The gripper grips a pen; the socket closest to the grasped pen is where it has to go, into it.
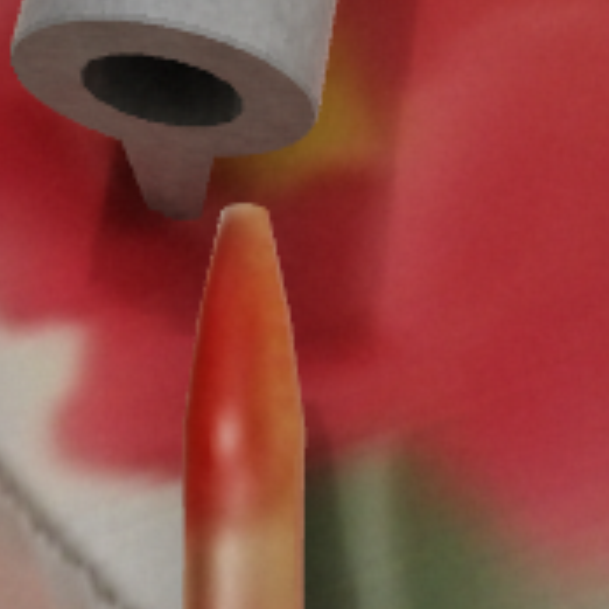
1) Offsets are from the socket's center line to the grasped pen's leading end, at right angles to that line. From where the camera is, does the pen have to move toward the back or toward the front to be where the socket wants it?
front
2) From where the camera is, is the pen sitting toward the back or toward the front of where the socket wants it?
back
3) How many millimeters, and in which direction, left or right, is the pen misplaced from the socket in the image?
9.7 mm, right
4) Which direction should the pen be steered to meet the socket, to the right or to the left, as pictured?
It should be steered to the left.
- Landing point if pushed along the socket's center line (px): (260, 124)
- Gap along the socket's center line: 8.8 mm
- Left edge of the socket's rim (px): (79, 74)
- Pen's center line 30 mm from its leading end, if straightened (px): (186, 550)
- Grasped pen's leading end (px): (244, 212)
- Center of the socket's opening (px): (161, 91)
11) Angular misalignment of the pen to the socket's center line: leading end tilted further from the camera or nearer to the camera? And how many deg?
Further, 2°
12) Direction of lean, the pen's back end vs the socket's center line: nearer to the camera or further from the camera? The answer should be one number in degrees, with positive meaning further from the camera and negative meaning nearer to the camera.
-2
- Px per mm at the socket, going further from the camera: 4.2
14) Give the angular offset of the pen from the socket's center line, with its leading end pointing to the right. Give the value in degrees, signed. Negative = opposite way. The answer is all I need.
-9
